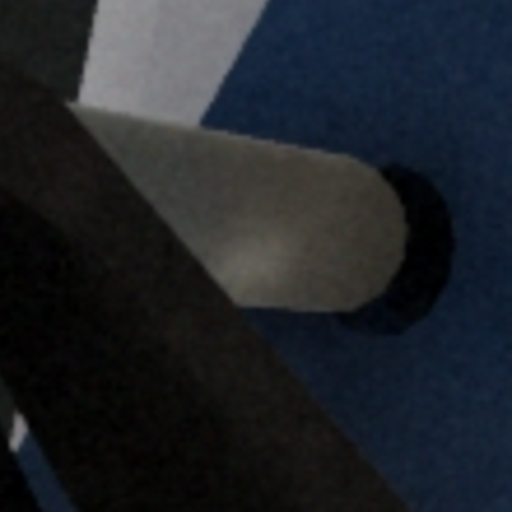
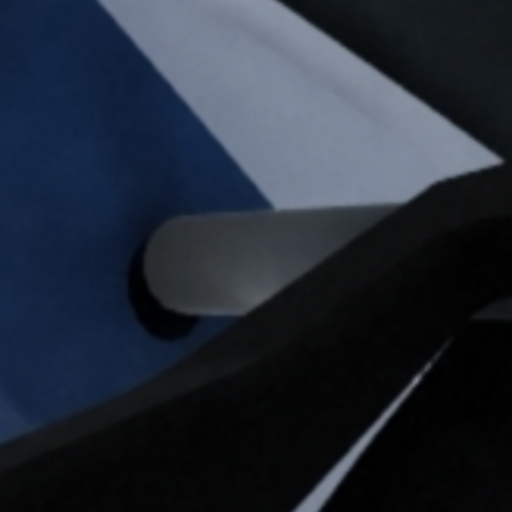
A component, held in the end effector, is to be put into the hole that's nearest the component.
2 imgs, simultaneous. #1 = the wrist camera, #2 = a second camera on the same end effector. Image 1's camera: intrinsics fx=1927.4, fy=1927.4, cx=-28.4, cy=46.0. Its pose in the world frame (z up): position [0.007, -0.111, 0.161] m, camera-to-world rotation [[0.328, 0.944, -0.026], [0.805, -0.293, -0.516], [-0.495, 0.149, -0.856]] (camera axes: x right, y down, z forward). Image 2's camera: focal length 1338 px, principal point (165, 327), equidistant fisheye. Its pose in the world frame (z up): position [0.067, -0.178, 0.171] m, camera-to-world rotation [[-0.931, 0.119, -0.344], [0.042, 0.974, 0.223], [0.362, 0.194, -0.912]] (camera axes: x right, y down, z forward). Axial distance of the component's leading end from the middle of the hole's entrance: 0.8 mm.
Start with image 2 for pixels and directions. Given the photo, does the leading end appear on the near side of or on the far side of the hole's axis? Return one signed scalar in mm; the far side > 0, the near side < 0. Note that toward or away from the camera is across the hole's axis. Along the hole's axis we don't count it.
1.3
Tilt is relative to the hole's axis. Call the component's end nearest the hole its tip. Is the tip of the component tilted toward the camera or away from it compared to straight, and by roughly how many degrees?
Away from the camera, 7°
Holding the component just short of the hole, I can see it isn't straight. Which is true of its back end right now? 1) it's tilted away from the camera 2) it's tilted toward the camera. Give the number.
2
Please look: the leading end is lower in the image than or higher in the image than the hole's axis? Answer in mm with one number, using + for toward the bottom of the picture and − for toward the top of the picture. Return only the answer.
-2.0
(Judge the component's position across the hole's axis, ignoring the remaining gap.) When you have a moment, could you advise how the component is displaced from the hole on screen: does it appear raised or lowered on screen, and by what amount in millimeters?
Raised, 2.0 mm
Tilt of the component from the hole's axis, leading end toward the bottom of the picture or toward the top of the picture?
up
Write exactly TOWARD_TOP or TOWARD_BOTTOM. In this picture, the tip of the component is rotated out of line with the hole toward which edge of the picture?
TOWARD_TOP
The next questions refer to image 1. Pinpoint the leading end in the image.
(344, 235)
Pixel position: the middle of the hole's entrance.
(382, 250)
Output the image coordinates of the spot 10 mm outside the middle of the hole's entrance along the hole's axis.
(266, 222)
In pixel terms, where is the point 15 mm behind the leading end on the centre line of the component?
(193, 214)
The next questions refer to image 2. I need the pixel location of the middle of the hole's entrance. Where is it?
(166, 288)
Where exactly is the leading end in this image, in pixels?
(177, 264)
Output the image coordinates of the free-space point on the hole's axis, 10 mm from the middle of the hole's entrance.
(246, 272)
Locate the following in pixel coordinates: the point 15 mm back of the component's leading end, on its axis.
(291, 262)
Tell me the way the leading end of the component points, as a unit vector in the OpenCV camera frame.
[-0.65, -0.02, 0.76]
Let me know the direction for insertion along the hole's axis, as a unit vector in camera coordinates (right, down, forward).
[-0.71, 0.12, 0.69]
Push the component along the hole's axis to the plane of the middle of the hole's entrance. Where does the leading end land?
(171, 266)
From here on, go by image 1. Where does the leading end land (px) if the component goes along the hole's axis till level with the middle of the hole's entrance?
(353, 237)
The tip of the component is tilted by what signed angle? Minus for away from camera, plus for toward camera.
-9°
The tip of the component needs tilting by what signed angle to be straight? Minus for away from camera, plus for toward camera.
+9°
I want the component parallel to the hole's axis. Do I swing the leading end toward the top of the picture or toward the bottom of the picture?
down
